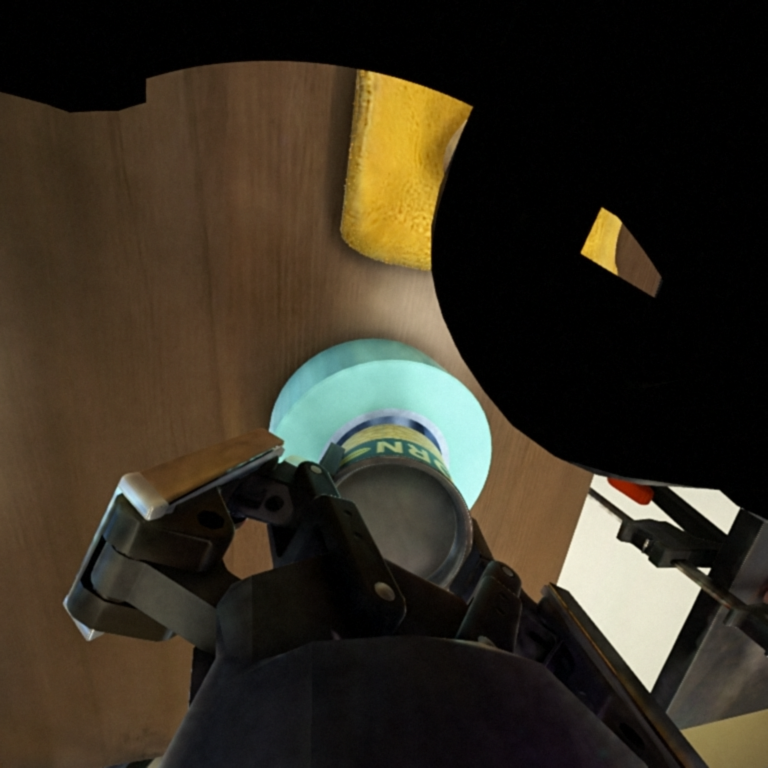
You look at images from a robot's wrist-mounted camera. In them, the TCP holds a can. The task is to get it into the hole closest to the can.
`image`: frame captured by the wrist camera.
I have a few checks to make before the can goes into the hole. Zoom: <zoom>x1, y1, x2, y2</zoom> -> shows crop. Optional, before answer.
<zoom>260, 360, 520, 620</zoom>
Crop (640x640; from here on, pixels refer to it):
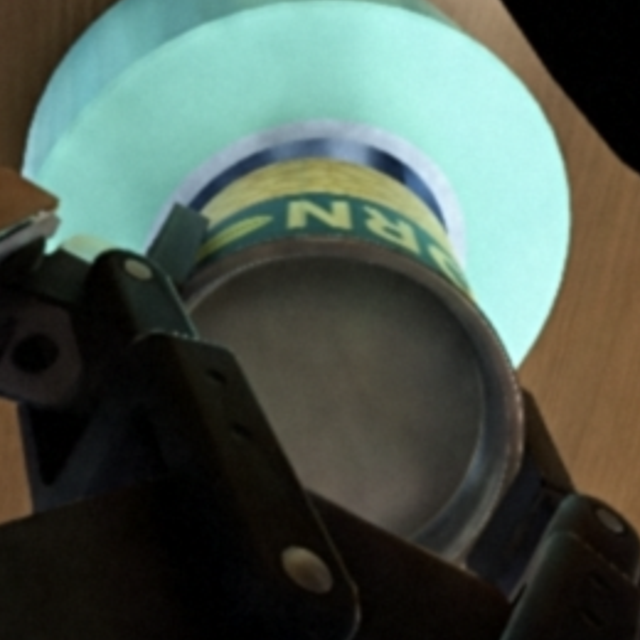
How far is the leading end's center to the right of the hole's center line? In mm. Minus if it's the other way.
-0.5
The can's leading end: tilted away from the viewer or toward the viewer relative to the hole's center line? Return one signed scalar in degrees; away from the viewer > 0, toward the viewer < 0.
16
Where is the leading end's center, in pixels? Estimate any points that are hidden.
(316, 299)
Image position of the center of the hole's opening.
(308, 274)
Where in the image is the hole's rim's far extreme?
(352, 382)
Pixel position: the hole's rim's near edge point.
(258, 151)
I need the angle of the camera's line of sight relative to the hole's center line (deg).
35°
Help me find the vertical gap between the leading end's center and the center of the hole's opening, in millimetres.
9.7 mm
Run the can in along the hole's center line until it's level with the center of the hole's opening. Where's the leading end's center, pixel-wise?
(306, 275)
